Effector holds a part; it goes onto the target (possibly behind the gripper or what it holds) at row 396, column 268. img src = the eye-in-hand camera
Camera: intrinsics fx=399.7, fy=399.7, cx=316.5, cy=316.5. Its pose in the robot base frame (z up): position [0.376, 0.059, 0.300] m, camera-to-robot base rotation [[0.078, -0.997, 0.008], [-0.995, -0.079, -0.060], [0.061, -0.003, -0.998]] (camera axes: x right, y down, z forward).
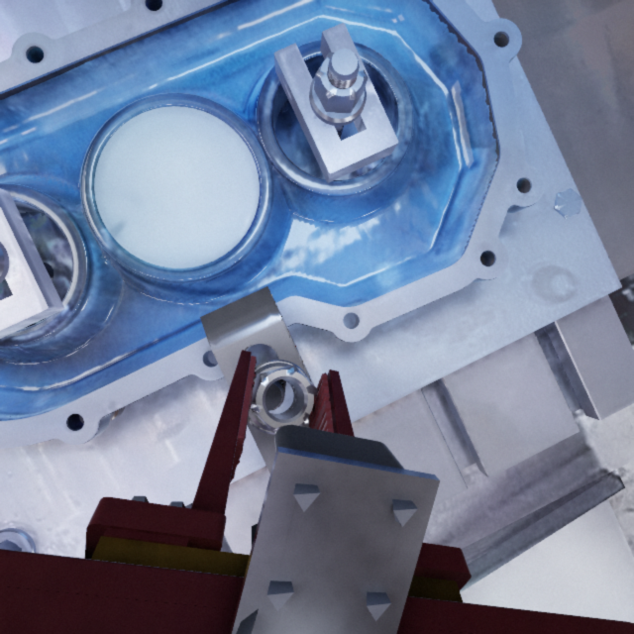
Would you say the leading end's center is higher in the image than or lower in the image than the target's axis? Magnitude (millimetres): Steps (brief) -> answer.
Leading end at (276, 396), target at (268, 396)
Gap along the axis ≈ 10.9 mm
Pushed straight on, it lands at (277, 391)
Its miss has a component of 4.7 px toward the top of the picture
Scale that way ≈ 2.15 px/mm
Offset = 4.7 / 2.15 = 2.2 mm
Answer: 2.2 mm higher
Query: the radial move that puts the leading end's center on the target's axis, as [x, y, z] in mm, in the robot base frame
[-2.5, 4.1, 0.0]
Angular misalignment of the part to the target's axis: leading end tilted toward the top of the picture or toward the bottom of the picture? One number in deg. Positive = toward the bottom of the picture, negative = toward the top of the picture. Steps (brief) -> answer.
Leading end at (276, 396)
20 mm back along its center line: (283, 398)
If it were straight, that would be at (274, 406)
The difference has a component of 7.2 px toward the top of the picture
At about 2.56 px/mm, that's 7.2 / 2.56 = 2.8 mm
Its tail end leans asin(2.8 / 20) = 8° that way, so its leading end points toward the bottom of the picture
Answer: 8
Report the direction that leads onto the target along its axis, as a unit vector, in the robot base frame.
[0.00, 0.00, -1.00]
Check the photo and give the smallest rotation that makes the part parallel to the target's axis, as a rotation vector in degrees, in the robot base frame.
[-9, -9, 0]
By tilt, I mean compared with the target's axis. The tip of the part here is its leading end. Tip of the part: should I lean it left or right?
Right.
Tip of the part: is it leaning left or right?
Left.
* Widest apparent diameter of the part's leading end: 75 px
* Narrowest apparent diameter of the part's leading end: 72 px
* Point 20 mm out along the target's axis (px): (265, 405)
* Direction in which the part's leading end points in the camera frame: [-0.23, 0.14, 0.96]
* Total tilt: 13°
